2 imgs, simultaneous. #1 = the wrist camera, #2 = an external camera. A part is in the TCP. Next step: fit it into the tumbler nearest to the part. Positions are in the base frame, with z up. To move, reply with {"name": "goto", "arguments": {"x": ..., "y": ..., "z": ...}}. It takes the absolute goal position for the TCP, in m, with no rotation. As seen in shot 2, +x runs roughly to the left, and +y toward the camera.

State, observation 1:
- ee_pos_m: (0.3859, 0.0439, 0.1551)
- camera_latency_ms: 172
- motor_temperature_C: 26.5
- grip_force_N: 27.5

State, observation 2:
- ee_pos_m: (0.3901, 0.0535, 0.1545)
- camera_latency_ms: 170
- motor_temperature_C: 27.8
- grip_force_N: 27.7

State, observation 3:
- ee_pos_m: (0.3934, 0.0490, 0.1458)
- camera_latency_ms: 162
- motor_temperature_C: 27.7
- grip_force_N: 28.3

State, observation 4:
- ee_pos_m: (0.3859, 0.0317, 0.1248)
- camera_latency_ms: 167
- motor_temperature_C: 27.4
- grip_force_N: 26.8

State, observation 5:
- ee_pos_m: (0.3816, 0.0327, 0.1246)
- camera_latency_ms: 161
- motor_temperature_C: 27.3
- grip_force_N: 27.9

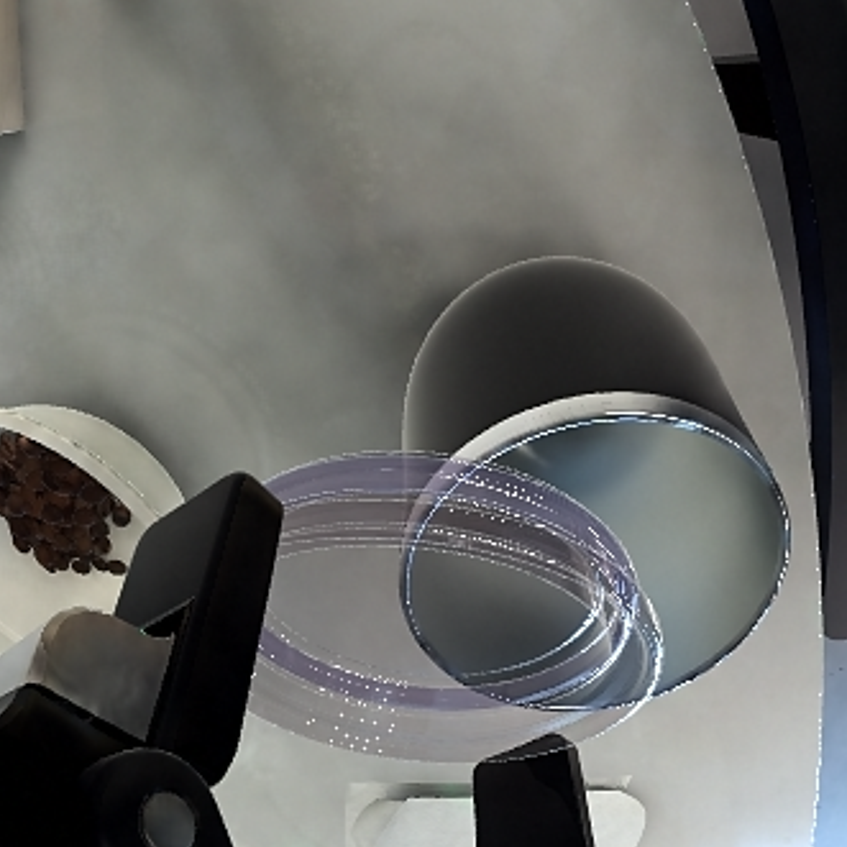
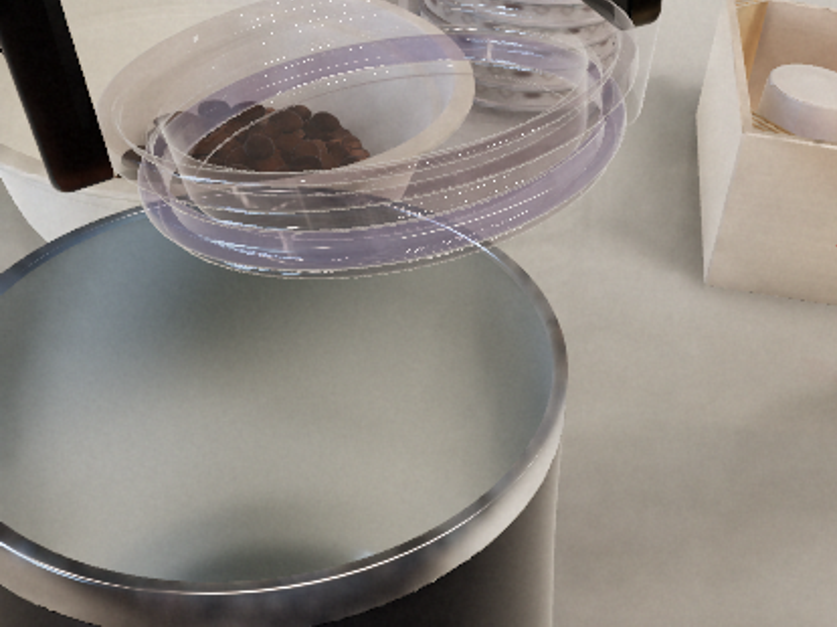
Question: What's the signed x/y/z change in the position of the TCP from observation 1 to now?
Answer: (-0.0043, -0.0112, -0.0305)
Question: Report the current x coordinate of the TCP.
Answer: 0.3816
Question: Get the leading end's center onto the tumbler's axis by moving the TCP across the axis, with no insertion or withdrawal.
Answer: {"name": "goto", "arguments": {"x": 0.3919, "y": 0.0663, "z": 0.1246}}
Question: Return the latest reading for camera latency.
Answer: 161 ms
